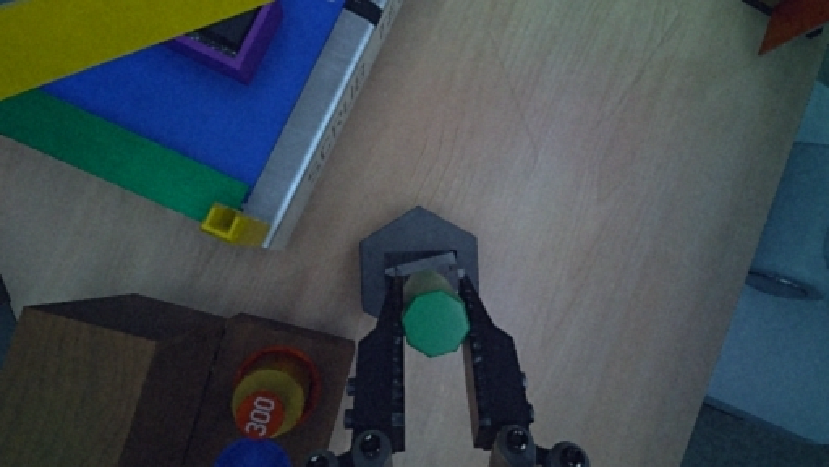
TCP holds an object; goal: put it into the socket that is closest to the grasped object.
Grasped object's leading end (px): [423, 280]
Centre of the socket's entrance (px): [421, 273]
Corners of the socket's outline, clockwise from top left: [383, 252], [456, 249], [458, 293], [385, 297]
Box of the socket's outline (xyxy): [383, 249, 458, 297]
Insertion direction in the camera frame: [-0.14, 0.05, 0.99]
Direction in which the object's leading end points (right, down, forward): [-0.02, -0.01, 1.00]
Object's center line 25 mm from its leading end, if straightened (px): [431, 283]
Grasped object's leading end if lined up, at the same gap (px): [422, 273]
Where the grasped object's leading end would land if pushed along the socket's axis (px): [422, 279]
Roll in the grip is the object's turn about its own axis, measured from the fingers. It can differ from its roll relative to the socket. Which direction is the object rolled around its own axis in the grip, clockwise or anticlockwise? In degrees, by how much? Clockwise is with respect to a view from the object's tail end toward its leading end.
Anticlockwise, 13°
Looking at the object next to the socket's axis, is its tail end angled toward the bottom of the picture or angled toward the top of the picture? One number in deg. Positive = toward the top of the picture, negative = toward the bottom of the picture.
-3
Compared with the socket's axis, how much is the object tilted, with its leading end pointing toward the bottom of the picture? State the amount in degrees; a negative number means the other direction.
-3
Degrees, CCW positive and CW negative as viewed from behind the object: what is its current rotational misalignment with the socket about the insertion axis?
12°
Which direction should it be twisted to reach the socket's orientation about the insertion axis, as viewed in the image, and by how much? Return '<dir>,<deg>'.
clockwise,12
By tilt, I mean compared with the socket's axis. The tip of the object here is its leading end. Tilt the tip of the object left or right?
Left
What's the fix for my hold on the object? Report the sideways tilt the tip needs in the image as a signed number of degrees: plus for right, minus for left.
-7°
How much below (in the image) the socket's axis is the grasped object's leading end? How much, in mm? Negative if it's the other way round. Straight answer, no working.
+3.7
